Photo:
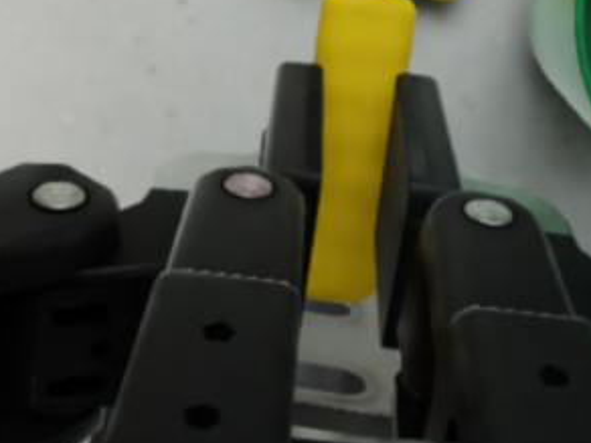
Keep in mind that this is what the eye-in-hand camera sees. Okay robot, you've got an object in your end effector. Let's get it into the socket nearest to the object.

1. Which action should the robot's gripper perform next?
Tilt the object's rear end 4° to the far side, pivoting on its leading end. Move the object 3.8 mm to the far side. Then guide it straight in.

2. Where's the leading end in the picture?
[329, 297]

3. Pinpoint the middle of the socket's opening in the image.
[314, 376]

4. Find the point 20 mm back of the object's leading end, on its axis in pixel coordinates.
[347, 163]

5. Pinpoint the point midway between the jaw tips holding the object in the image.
[350, 128]

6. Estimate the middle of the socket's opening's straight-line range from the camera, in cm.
16.1 cm

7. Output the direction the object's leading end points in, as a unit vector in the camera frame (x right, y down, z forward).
[-0.13, 0.99, 0.07]
